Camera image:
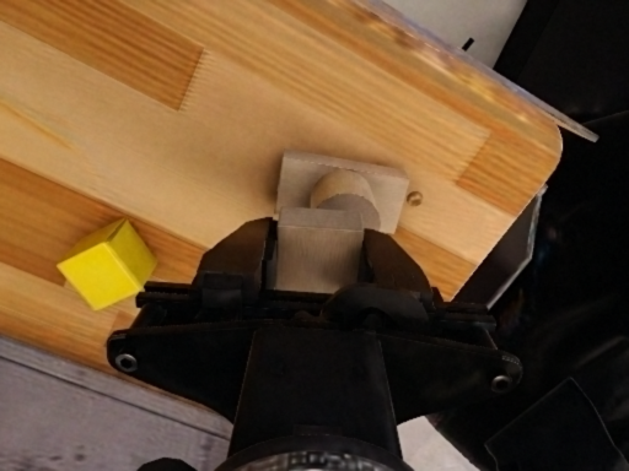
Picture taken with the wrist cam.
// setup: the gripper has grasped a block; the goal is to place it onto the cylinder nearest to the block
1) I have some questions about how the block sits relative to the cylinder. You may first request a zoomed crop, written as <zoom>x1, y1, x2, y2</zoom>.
<zoom>190, 90, 420, 320</zoom>
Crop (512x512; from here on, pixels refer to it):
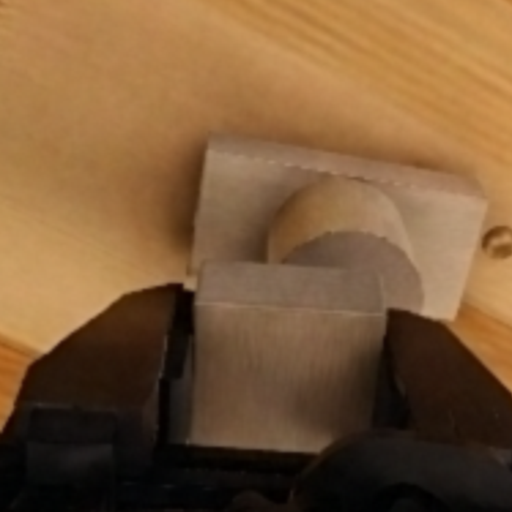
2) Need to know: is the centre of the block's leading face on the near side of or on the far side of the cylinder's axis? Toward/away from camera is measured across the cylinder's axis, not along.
near side
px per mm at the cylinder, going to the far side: 4.8
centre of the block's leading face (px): (284, 341)
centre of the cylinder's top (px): (346, 302)
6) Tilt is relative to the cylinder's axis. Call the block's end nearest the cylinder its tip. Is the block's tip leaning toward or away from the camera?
It's leaning toward the camera.
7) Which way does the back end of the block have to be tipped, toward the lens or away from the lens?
Toward the lens
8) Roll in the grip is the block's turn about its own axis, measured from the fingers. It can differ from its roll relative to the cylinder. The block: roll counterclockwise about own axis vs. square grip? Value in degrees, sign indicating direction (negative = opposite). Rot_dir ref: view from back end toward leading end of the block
0
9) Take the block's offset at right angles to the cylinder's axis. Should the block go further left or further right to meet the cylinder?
right
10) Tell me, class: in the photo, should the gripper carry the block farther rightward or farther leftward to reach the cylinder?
It should carry it farther rightward.
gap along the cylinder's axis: 18 mm
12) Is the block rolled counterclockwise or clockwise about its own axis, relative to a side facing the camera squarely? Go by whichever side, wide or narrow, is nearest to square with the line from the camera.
clockwise
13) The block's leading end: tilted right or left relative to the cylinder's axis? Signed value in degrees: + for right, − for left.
+2
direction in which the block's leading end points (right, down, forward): [0.02, -0.52, 0.85]
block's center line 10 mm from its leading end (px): (284, 374)
